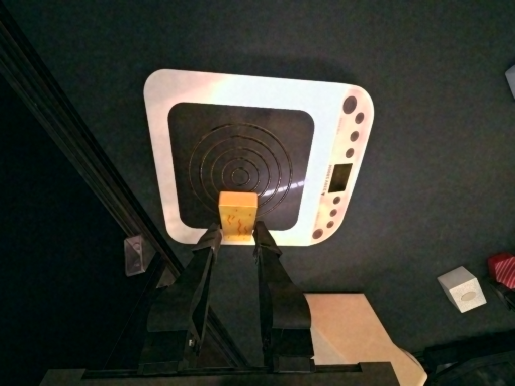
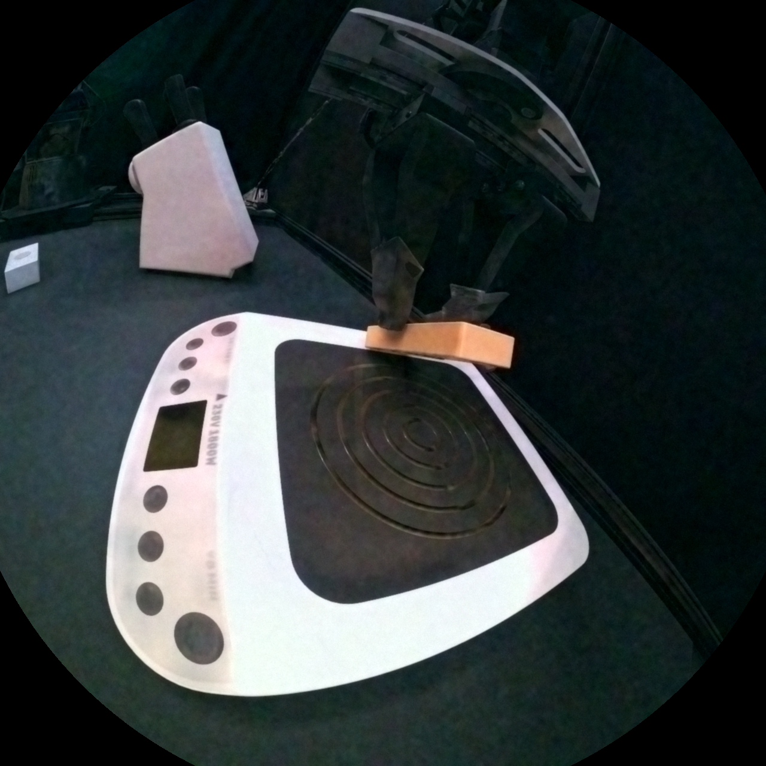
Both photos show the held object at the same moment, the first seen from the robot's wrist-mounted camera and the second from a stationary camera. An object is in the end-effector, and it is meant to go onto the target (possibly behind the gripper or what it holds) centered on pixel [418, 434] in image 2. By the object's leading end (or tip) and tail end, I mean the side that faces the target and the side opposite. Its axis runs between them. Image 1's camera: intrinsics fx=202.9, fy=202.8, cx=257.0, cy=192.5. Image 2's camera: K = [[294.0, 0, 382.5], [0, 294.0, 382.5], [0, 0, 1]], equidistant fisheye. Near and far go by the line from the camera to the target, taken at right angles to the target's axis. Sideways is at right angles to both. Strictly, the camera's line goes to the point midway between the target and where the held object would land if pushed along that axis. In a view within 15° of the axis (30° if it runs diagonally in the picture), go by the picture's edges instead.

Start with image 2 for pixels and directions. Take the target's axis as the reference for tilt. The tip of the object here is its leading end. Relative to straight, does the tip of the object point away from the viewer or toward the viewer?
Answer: toward
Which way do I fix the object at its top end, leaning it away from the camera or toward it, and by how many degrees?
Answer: Toward the camera, 25°
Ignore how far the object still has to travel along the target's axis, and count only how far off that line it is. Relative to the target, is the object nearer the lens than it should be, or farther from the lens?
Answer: Farther
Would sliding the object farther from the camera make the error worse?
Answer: Yes
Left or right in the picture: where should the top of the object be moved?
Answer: Right
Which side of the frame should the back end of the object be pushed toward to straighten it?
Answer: Right
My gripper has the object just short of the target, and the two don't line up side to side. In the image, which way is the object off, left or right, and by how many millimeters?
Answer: Left, 14.6 mm
